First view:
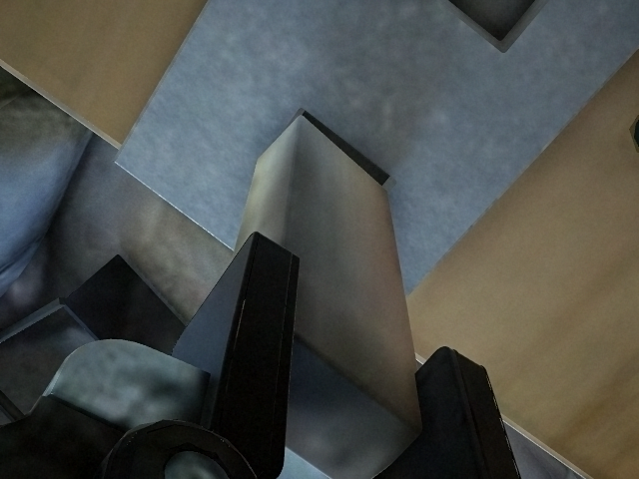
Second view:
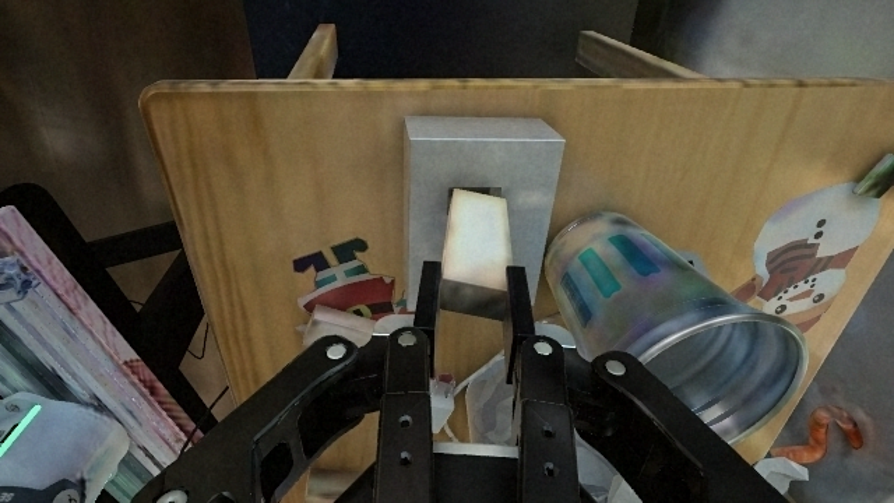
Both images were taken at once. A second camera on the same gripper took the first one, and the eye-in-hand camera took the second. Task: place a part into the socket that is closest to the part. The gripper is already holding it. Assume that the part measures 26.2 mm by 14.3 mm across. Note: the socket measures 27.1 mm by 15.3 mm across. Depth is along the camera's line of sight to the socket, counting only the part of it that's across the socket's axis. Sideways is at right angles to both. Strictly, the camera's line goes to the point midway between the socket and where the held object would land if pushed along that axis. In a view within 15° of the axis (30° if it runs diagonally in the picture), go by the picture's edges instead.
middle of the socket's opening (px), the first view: x=329, y=170
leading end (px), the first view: x=323, y=175
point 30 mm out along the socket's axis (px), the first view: x=299, y=215
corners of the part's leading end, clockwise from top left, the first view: x=300, y=112, x=389, y=191, x=344, y=233, x=256, y=159
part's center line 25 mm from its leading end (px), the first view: x=321, y=227
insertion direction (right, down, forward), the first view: [0.20, -0.37, 0.91]
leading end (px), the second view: x=477, y=206
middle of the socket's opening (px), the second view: x=474, y=201
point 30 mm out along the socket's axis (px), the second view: x=487, y=229
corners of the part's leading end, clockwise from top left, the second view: x=454, y=187, x=506, y=198, x=499, y=223, x=448, y=213
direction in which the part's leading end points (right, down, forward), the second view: [0.07, -0.53, 0.85]
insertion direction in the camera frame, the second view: [-0.14, -0.51, 0.85]
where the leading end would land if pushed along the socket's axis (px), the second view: x=474, y=201
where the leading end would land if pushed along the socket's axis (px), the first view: x=328, y=168
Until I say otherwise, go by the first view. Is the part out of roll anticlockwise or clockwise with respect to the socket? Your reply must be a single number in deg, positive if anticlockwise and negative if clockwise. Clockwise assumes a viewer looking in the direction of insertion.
-7.7
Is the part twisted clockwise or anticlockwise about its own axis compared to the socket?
clockwise
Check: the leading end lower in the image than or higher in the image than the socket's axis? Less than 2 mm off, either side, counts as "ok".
ok
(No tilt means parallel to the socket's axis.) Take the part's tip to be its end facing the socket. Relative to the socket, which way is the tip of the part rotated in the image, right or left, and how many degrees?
Left, 10.6 degrees
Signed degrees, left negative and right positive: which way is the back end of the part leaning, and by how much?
+10.6°
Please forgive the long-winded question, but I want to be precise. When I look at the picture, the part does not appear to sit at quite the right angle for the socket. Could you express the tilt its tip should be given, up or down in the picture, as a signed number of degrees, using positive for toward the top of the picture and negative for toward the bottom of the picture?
-5.7°
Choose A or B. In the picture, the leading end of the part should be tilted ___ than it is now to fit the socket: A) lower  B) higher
A
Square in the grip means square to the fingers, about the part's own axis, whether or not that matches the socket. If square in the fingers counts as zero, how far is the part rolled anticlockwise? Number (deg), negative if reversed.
-9.3
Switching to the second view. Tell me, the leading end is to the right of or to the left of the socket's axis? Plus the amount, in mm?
0.4 mm right
